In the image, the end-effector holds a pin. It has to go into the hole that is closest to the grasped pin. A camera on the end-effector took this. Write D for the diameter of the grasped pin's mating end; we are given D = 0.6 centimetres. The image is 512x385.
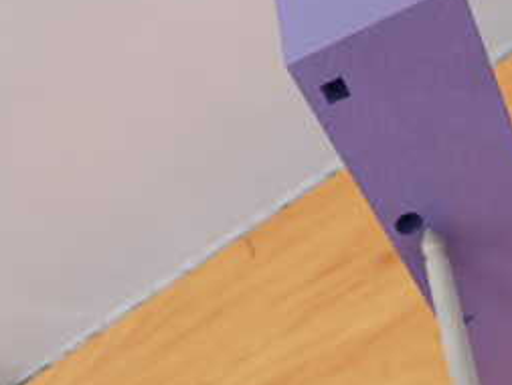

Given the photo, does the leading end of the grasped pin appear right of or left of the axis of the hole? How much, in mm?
right, 4.7 mm
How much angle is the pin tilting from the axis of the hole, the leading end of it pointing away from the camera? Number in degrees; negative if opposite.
-1
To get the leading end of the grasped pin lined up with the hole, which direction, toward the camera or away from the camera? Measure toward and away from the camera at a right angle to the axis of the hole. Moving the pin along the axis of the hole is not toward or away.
toward
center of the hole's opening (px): [409, 223]
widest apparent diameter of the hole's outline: 29 px
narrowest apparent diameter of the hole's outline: 21 px
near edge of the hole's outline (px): [406, 213]
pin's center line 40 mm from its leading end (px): [457, 350]
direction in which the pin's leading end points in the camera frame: [-0.11, -0.72, 0.68]
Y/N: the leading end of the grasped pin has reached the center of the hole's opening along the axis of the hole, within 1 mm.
yes
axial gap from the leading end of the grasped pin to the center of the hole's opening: 0.2 mm
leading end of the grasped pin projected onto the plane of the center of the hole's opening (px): [429, 230]
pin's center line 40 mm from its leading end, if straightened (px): [465, 346]
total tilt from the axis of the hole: 3°
